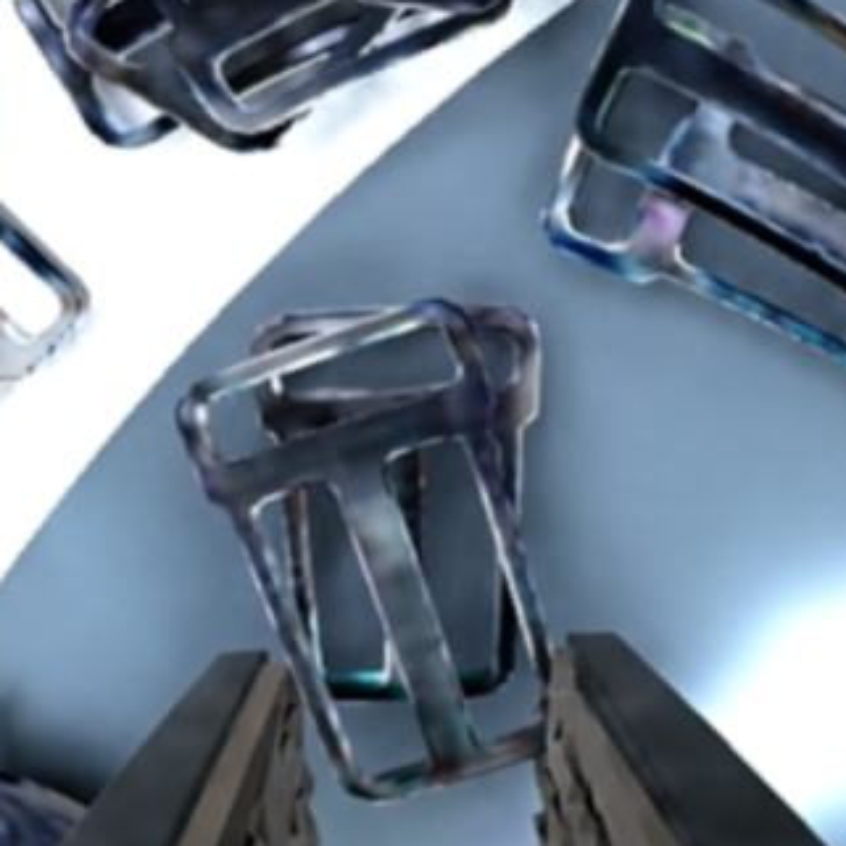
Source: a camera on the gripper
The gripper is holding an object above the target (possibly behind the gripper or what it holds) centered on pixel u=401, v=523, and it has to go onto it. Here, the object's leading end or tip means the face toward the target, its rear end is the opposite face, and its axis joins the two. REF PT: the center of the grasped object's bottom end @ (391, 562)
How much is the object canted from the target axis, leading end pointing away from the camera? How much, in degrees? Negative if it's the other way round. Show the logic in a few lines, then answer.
If it were straight, the object would be seen about 25° from end-on
It's seen about 10° from end-on
Its rear end leans 25 - 10 = 15° nearer to the camera, so its leading end points further from the camera
Answer: +15
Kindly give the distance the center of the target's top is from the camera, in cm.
7.7 cm
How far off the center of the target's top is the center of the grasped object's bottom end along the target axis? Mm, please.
7.2 mm
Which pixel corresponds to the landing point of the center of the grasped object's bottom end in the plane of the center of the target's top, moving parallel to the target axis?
(393, 525)
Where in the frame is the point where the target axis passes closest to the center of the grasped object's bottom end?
(401, 560)
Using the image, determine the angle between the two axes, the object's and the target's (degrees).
15
